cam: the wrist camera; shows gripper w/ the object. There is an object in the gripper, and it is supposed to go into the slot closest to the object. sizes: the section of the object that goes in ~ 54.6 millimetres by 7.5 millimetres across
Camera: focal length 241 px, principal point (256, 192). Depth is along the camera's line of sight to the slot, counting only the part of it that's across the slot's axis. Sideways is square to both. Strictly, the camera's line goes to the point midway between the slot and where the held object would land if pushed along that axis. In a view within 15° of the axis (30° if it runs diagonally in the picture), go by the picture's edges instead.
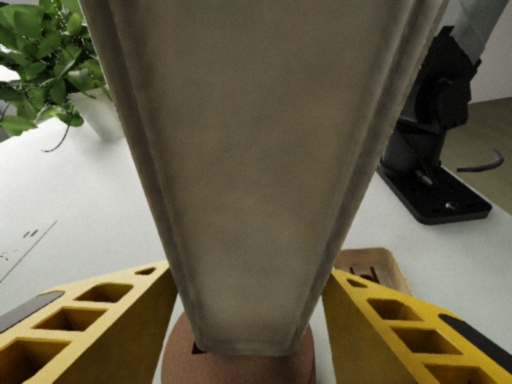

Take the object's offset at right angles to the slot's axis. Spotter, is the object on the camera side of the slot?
Yes
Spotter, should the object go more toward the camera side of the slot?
No
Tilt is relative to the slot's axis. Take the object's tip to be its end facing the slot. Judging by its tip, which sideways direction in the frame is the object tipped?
Left
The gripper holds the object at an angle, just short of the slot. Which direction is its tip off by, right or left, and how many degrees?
Left, 8 degrees
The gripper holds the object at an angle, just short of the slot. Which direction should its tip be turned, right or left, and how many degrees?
Right, 8 degrees
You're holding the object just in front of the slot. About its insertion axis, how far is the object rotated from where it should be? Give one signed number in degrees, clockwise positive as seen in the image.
+3°
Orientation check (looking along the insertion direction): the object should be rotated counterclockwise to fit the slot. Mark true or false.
True
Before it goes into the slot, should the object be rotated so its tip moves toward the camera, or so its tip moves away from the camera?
It should be rotated so its tip moves toward the camera.
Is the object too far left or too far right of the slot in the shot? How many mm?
Right, 4 mm
